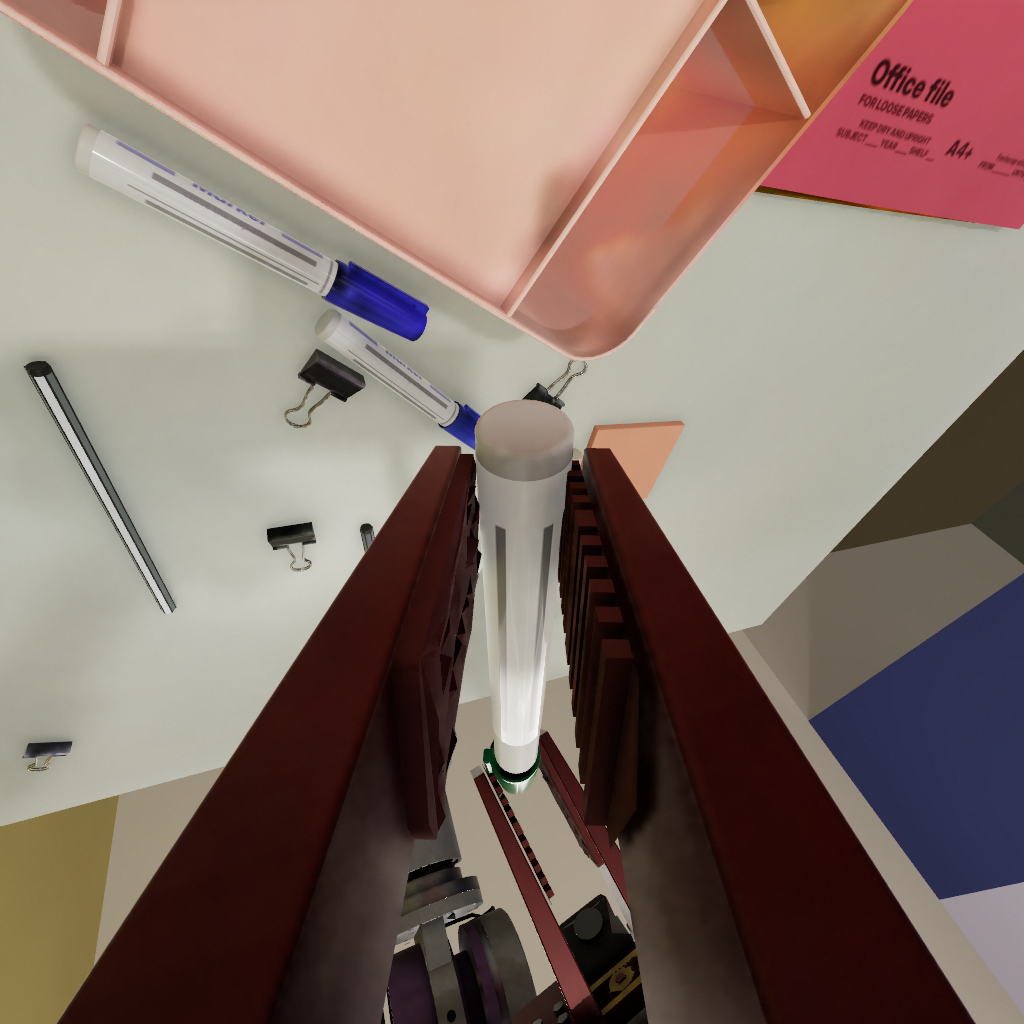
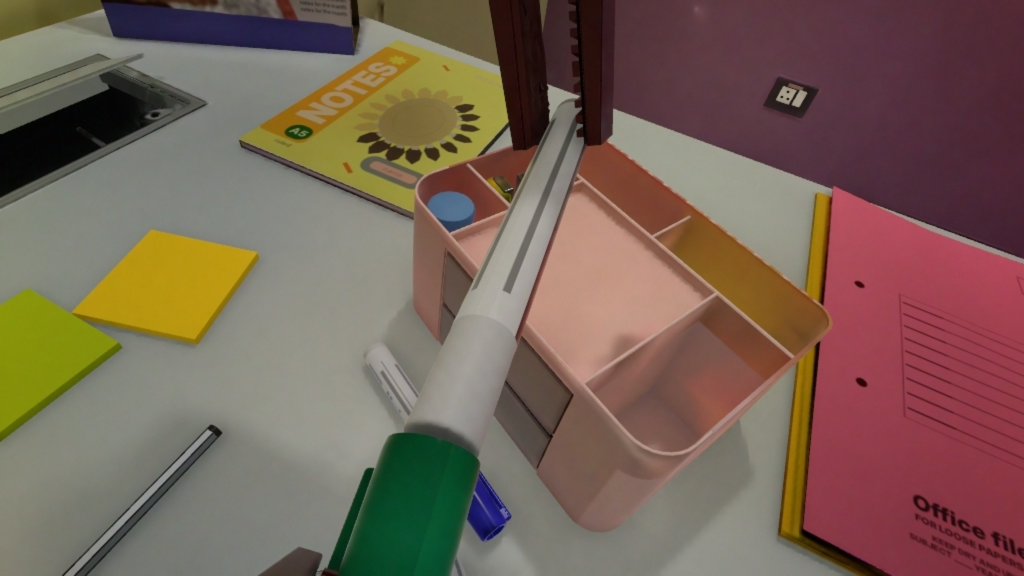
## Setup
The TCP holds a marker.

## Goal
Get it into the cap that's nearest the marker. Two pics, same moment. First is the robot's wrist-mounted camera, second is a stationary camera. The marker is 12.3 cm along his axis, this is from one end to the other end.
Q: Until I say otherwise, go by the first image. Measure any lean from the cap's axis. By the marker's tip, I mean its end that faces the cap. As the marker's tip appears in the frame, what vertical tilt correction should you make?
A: Tip tilted up
